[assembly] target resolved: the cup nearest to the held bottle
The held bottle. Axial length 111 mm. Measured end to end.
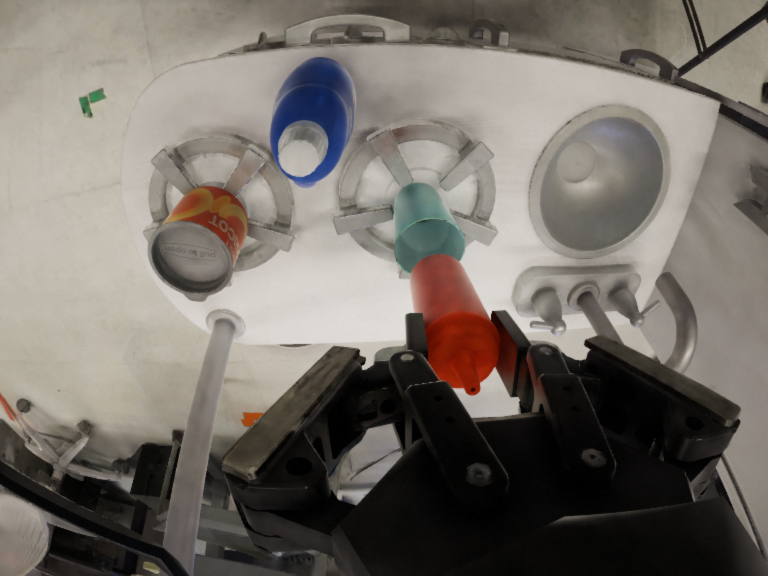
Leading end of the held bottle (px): (438, 280)
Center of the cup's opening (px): (430, 249)
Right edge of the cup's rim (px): (463, 239)
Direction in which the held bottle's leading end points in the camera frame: [0.01, -0.36, 0.93]
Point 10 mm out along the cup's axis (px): (432, 257)
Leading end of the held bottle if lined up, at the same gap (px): (439, 280)
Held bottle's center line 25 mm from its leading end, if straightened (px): (445, 308)
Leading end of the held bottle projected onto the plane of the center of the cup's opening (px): (429, 249)

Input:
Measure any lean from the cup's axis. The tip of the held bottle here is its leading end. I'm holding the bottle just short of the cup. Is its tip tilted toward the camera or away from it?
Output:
Away from the camera.

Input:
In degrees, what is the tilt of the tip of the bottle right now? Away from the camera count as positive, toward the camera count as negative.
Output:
+18.8°

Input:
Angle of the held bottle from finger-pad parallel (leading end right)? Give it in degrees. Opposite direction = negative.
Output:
0.5
